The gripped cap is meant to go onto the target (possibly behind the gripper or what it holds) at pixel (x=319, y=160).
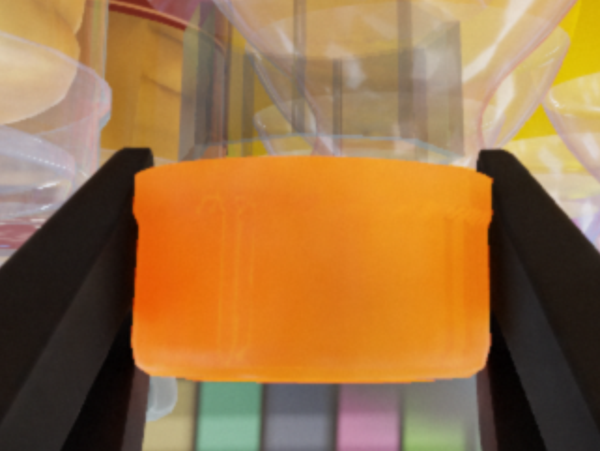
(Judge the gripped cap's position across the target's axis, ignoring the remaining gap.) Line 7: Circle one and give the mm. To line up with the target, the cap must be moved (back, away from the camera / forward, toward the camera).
Back, away from the camera, 2.2 mm
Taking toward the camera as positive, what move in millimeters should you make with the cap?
-2.2 mm
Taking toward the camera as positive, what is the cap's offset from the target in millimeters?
2.2 mm
